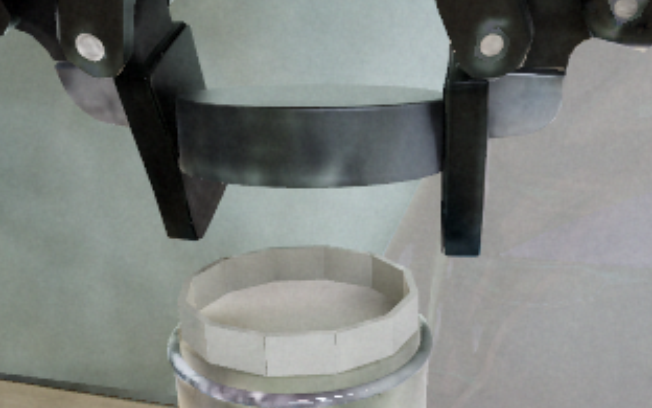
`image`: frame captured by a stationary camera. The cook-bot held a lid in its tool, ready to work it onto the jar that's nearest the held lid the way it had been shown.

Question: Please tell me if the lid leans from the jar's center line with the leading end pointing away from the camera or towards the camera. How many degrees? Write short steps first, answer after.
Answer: If it were straight, the lid would be seen about 76° from end-on
It's seen about 81° from end-on
Its back end leans 81 - 76 = 5° away from the camera, so its leading end points towards the camera
Answer: Towards, 5°
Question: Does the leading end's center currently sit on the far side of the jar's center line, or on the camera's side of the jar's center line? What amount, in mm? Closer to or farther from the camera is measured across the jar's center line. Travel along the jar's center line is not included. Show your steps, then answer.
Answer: Leading end at (315, 163), jar at (299, 284)
Gap along the axis ≈ 18.9 mm
Pushed straight on, it lands at (318, 258)
Its miss has a component of 26.0 px away from the camera
Scale that way ≈ 1.9 px/mm
Offset = 26.0 / 1.9 = 13.7 mm
Answer: Far side, 13.7 mm
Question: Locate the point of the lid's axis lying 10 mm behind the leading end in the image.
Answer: (313, 107)
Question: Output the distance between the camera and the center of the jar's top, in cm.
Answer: 14.6 cm
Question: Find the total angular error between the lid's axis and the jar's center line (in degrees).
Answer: 4°
